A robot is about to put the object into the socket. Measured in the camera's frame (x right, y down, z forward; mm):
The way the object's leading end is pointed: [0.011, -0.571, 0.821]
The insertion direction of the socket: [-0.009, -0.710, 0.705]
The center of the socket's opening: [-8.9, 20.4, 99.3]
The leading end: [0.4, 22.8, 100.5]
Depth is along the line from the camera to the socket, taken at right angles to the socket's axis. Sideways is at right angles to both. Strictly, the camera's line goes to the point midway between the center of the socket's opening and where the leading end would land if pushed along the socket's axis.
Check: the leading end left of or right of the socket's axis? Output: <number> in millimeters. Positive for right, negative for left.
9.4
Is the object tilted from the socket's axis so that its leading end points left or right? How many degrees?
right, 1.6°
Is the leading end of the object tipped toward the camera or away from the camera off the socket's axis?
away
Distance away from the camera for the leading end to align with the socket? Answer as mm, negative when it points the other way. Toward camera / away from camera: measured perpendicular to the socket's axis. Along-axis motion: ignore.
-2.1
